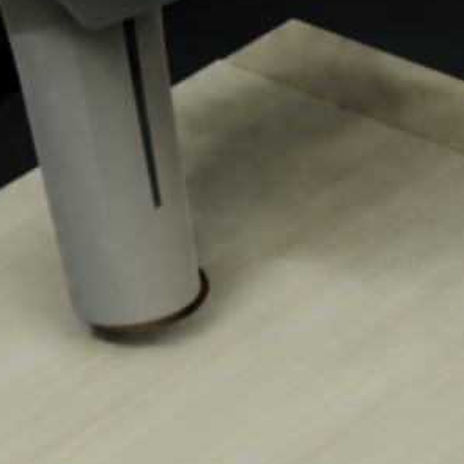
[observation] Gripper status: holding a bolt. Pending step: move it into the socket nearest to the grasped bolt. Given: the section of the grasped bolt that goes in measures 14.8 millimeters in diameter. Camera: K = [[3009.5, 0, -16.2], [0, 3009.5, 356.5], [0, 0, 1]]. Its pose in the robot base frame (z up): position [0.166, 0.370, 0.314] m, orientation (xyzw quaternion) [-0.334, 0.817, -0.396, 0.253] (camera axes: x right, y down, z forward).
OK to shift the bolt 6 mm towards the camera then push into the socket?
Not yet. That move goes the wrong way. Swing the bolt's top 2° right and 10° towards the camera, pivoting on its bottom. Move the bolt 6 mm away from the camera. Then guide it straight in.
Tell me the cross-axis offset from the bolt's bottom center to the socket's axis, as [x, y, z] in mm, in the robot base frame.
[4.4, -4.2, 0.0]
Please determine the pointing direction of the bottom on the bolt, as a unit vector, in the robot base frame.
[-0.15, 0.08, -0.99]
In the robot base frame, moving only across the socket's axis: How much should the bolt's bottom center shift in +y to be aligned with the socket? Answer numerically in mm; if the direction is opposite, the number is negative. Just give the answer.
-4
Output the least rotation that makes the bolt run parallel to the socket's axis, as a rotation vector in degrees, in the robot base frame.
[-4, -9, 0]
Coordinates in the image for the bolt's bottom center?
[136, 299]
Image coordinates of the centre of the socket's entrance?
[139, 292]
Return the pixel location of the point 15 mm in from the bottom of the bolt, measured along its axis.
[113, 174]
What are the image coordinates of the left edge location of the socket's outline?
[70, 302]
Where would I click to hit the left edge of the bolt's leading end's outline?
[72, 311]
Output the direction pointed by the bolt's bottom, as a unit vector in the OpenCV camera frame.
[0.19, 0.89, 0.41]
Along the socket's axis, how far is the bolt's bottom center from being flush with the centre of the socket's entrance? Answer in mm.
3 mm
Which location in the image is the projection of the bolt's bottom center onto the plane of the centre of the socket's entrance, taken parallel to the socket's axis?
[139, 322]
